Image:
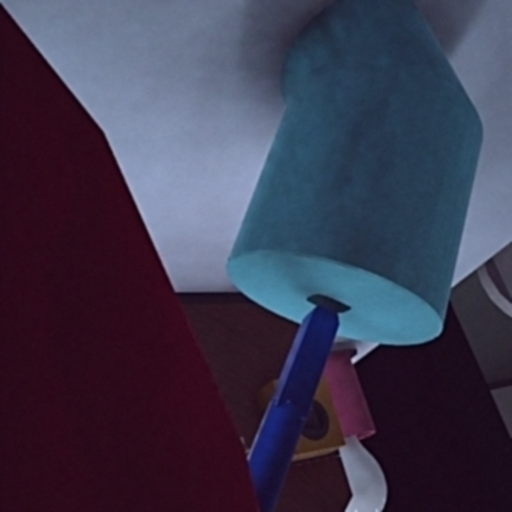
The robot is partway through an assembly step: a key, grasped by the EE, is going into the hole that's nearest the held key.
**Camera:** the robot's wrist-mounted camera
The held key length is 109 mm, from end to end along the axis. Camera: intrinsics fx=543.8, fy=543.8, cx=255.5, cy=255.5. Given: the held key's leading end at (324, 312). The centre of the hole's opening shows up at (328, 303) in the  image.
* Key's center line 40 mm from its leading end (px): (270, 455)
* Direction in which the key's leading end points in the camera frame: [0.37, -0.78, 0.51]
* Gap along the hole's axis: 3.2 mm
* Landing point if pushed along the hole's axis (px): (327, 301)
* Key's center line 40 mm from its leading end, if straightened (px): (279, 463)
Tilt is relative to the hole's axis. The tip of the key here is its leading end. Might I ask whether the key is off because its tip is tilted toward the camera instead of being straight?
No
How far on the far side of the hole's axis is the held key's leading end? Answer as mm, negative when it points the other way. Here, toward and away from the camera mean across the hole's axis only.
-1.8
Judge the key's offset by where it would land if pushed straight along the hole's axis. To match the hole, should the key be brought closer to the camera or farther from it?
Farther
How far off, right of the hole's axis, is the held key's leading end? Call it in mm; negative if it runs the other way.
-0.4
